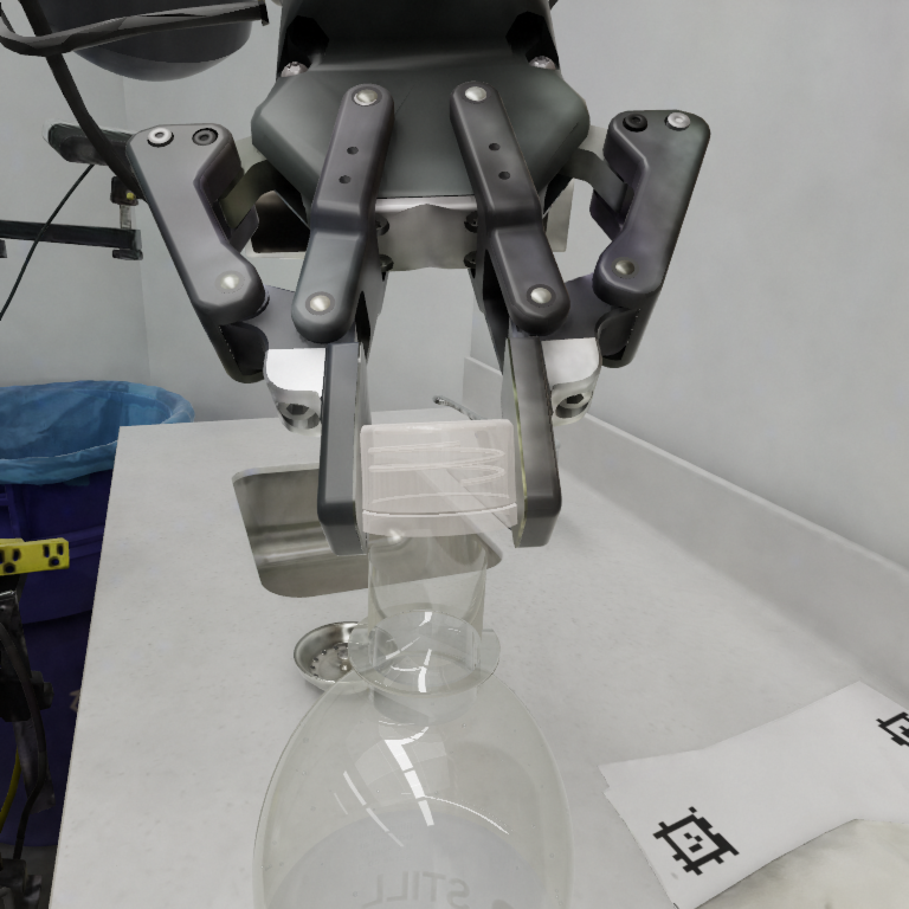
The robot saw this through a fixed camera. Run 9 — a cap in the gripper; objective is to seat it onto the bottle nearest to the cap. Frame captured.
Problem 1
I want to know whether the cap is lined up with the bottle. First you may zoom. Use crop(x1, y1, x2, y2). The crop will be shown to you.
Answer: crop(200, 300, 620, 720)
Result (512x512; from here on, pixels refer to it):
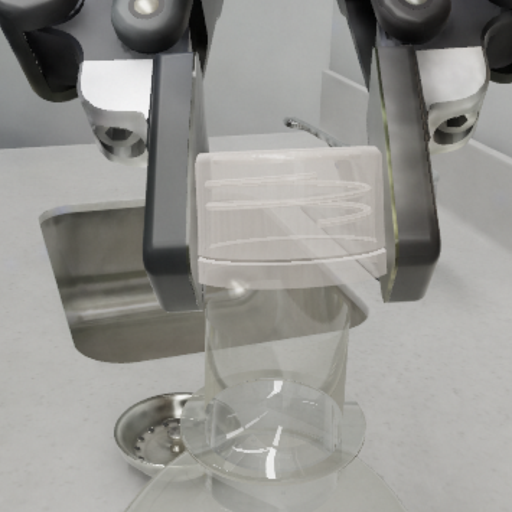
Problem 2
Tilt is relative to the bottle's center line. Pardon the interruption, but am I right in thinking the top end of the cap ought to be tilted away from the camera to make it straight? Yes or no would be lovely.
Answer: No
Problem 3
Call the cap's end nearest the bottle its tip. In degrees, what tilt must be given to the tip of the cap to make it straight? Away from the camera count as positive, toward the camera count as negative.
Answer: +16°
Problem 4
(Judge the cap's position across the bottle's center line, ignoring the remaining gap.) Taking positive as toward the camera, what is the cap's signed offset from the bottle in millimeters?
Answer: -0.7 mm
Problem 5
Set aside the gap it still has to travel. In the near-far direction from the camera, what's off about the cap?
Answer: It's too far from the camera.
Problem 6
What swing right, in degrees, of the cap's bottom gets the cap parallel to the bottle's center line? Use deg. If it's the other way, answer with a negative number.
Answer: -5
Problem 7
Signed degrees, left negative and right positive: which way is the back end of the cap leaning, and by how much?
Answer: -5°
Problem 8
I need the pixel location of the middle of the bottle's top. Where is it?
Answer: (273, 410)
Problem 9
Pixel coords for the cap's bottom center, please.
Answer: (292, 272)
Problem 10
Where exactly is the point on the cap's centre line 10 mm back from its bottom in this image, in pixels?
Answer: (289, 209)
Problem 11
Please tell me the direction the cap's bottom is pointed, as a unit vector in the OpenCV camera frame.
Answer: [0.04, 1.00, 0.05]
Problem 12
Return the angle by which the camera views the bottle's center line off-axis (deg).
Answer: 56
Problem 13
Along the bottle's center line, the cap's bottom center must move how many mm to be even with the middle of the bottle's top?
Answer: 25.2 mm
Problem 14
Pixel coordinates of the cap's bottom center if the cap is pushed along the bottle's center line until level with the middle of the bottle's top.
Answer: (285, 408)
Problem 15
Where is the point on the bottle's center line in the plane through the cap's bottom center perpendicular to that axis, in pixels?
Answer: (279, 273)
